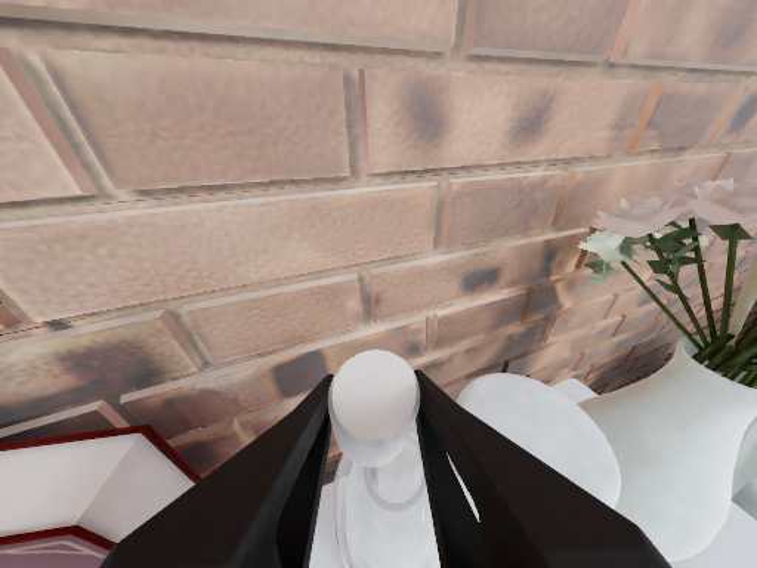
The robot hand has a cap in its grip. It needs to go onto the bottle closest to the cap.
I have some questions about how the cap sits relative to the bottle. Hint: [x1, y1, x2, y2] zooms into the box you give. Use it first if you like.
[280, 300, 480, 500]
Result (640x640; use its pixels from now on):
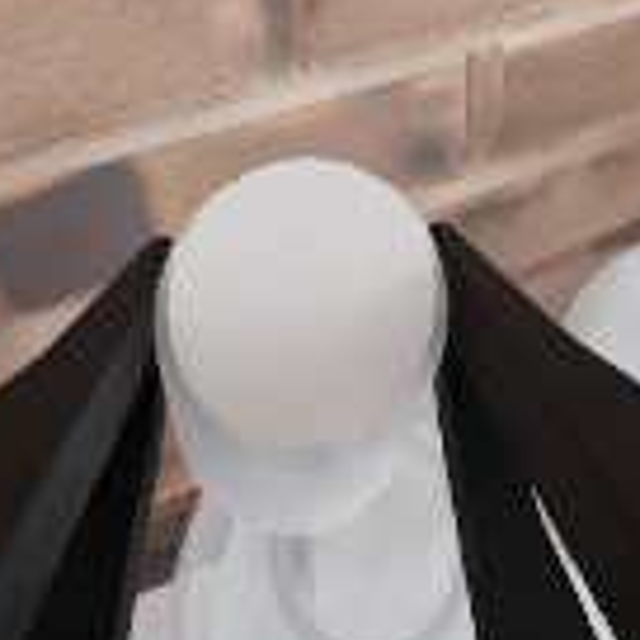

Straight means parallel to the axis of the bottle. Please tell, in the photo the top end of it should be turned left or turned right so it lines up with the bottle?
left

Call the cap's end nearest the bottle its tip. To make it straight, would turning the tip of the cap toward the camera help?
Yes
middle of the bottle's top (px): (368, 454)
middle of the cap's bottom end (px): (298, 373)
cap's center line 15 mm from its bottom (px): (300, 332)
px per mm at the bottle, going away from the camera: 6.8
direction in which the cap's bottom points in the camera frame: [-0.03, 0.74, 0.67]
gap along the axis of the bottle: 23.6 mm
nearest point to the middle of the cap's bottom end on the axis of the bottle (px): (367, 372)
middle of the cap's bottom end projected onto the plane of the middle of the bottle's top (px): (305, 455)
